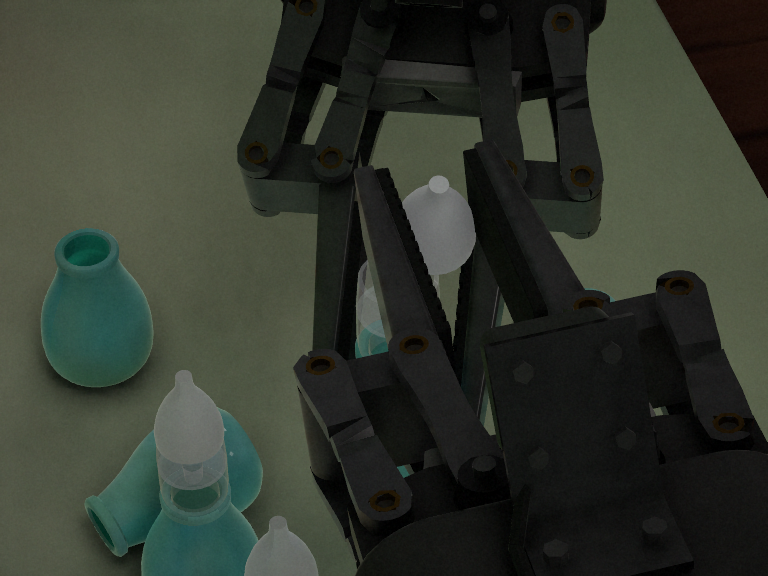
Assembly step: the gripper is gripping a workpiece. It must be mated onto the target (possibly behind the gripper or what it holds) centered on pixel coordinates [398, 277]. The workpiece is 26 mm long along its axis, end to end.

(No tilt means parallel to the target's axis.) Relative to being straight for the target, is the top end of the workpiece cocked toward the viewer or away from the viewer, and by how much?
Toward the viewer, 18°
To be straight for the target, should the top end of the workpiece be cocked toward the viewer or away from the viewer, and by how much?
Away from the viewer, 18°
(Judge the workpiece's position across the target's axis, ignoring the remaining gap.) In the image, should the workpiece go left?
Yes
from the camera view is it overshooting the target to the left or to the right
to the right
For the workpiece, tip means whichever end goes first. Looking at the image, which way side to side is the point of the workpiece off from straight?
Left
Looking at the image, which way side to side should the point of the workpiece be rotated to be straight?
Right
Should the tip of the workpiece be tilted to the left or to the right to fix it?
The tip should be tilted to the right.
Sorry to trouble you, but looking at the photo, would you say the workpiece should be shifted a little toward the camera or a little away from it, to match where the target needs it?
toward
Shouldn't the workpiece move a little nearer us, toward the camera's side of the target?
Yes
